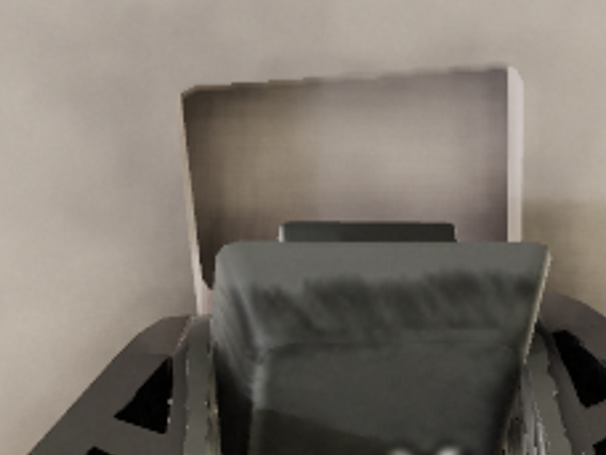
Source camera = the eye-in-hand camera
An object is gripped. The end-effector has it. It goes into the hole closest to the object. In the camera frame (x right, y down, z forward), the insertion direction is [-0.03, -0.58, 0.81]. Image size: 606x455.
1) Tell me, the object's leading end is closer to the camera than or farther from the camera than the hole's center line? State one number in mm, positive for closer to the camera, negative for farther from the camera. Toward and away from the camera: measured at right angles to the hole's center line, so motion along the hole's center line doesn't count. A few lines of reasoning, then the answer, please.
Leading end at (359,282), hole at (354,216)
Gap along the axis ≈ 3.7 mm
Pushed straight in, it lands at (355,243)
Its miss has a component of 26.8 px farther from the camera
Scale that way ≈ 13.46 px/mm
Offset = 26.8 / 13.46 = 2.0 mm
Answer: -2.0

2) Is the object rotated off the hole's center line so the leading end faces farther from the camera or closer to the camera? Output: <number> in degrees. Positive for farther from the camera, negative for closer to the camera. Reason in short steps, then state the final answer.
If it were straight, the object would be seen about 39° from end-on
It's seen about 48° from end-on
Its tail end leans 48 - 39 = 9° farther from the camera, so its leading end points closer to the camera
Answer: -9

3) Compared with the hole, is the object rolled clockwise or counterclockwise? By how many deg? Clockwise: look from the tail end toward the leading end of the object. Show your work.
Across its leading end, its midline runs from (273,282) to (444,282)
Matched to the hole, that would run from (273,290) to (445,274)
So it's rolled about 8° clockwise
Answer: 8 degrees clockwise

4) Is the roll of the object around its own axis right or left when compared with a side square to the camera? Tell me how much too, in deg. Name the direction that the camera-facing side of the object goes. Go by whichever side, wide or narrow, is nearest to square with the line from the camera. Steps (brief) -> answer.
Across its leading end, its midline runs from (273,282) to (444,282)
Square to the camera, that would run from (274,294) to (445,271)
So it's rolled about 11° right
Answer: 11 degrees right

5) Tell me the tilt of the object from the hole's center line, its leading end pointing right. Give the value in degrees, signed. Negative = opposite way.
-1

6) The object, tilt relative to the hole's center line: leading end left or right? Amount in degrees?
1 degree left

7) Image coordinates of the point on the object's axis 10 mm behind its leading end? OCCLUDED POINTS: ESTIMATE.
(377,417)

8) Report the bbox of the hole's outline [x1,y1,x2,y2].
[171, 62, 523, 355]

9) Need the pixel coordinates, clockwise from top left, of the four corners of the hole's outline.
(171,88), (523,62), (520,332), (203,355)

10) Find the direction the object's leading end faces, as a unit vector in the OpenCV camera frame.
[-0.07, -0.70, 0.71]

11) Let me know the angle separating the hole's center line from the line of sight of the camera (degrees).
37

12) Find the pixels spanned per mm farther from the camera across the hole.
13.6

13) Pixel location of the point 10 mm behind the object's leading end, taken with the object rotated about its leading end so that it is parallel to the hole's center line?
(372,398)
